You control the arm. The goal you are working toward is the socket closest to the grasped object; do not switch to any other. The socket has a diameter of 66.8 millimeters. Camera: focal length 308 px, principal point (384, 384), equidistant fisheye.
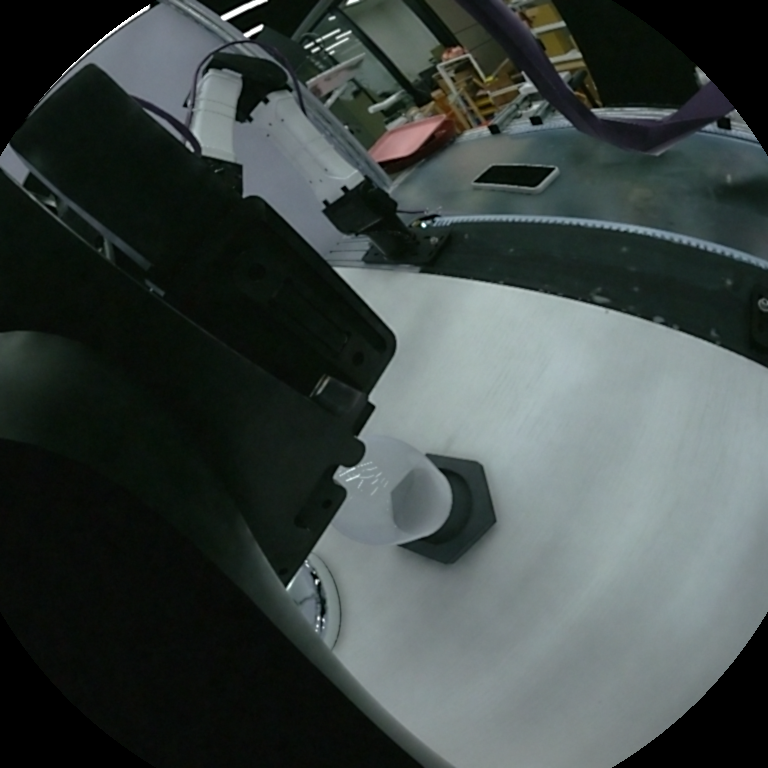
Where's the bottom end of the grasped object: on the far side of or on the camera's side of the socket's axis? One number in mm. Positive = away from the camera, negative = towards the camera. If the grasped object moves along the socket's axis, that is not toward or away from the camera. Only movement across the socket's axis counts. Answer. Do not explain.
13.6
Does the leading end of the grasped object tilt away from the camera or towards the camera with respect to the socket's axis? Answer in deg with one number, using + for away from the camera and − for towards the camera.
4
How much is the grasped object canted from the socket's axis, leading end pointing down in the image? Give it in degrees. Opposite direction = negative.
-1
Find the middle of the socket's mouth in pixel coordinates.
(435, 505)
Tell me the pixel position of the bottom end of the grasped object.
(417, 501)
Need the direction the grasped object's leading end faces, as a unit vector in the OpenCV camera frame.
[0.56, 0.43, 0.71]
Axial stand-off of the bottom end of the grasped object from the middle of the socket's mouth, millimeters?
7.2 mm
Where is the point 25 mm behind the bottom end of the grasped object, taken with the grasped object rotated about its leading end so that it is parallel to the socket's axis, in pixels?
(401, 495)
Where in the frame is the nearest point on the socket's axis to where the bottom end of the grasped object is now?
(431, 504)
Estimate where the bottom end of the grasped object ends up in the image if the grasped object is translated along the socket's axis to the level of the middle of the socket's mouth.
(422, 502)
